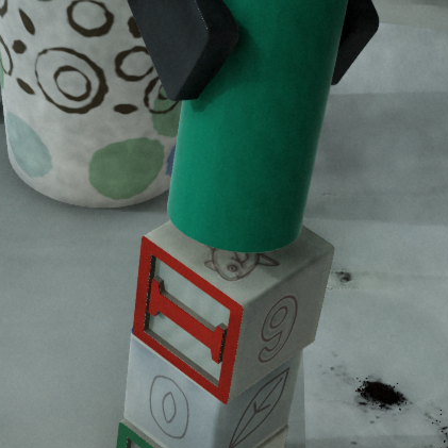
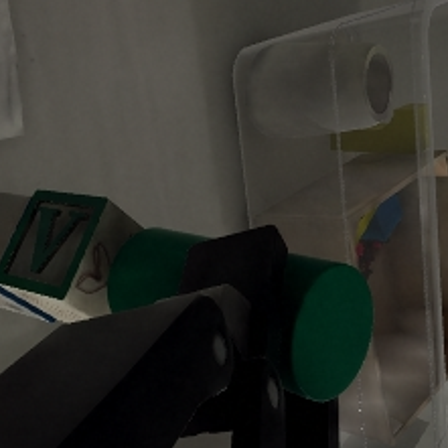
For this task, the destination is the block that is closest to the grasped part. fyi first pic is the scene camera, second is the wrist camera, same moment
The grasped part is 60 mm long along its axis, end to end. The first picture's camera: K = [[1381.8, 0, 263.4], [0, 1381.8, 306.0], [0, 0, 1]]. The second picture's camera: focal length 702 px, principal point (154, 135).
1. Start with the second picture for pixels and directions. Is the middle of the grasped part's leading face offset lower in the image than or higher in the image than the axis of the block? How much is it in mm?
Lower, 0.6 mm
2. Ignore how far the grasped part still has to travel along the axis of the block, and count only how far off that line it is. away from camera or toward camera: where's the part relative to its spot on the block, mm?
away from camera, 3.5 mm
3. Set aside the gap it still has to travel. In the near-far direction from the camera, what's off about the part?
It's too far from the camera.
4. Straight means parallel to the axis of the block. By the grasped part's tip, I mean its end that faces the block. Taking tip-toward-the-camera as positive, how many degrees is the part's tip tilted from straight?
-10 degrees
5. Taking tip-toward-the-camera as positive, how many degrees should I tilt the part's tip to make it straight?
10 degrees
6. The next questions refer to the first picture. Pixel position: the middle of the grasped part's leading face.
(234, 218)
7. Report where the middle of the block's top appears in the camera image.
(239, 240)
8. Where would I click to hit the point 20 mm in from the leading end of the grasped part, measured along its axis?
(247, 132)
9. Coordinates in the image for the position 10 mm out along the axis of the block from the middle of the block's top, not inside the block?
(245, 204)
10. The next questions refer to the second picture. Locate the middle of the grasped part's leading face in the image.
(148, 279)
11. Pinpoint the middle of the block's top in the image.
(119, 270)
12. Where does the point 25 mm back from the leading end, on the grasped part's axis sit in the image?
(213, 299)
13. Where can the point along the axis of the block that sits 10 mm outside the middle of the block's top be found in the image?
(146, 276)
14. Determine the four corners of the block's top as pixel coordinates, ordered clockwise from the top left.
(109, 196), (166, 245), (128, 341), (63, 300)
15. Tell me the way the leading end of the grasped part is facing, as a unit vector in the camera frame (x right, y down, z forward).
[-0.64, -0.04, 0.76]
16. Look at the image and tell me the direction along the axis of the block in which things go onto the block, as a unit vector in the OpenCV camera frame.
[-0.77, -0.03, 0.64]
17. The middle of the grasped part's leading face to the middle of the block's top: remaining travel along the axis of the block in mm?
8.0 mm
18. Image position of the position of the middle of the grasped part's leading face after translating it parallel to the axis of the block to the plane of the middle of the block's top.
(126, 274)
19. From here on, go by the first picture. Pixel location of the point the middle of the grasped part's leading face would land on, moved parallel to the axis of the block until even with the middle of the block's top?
(229, 247)
